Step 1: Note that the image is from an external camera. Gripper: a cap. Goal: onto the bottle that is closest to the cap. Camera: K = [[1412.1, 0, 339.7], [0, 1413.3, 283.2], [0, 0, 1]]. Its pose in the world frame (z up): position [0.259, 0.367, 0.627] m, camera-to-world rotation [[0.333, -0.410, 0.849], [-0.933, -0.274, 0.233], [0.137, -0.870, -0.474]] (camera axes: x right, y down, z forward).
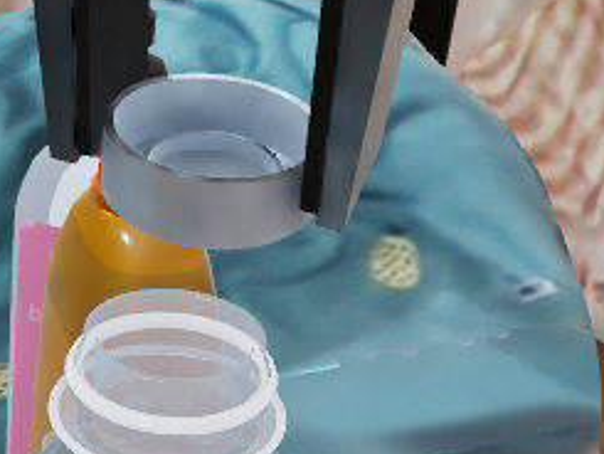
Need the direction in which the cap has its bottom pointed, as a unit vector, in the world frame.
[0.10, 0.03, -0.99]
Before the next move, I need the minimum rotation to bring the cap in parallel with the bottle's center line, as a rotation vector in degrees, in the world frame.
[-2, 6, 0]
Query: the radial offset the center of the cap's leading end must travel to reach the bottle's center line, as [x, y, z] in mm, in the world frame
[-3.0, 2.2, 0.0]
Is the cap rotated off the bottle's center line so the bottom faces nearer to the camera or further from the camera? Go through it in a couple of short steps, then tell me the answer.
If it were straight, the cap would be seen about 65° from end-on
It's seen about 59° from end-on
Its top leans 65 - 59 = 6° nearer to the camera, so its bottom points further from the camera
Final answer: Further
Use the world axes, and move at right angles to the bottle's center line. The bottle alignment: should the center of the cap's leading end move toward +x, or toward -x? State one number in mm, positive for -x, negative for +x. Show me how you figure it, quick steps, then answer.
Move to the right ≈ -3.2 mm, along [0.38, -0.93, 0.00]
Move further from the camera ≈ -2.0 mm, along [0.93, 0.38, 0.00]
x: -3.2 × 0.38 + -2.0 × 0.93 = -3.1 mm
Final answer: 3.1
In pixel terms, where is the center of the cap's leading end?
[210, 192]
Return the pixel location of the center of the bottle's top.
[176, 334]
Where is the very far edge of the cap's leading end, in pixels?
[214, 139]
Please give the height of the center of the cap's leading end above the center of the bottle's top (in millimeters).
25.2
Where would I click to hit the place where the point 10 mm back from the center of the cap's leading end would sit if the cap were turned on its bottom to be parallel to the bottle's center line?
[216, 134]
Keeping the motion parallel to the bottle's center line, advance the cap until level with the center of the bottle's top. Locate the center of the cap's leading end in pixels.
[196, 329]
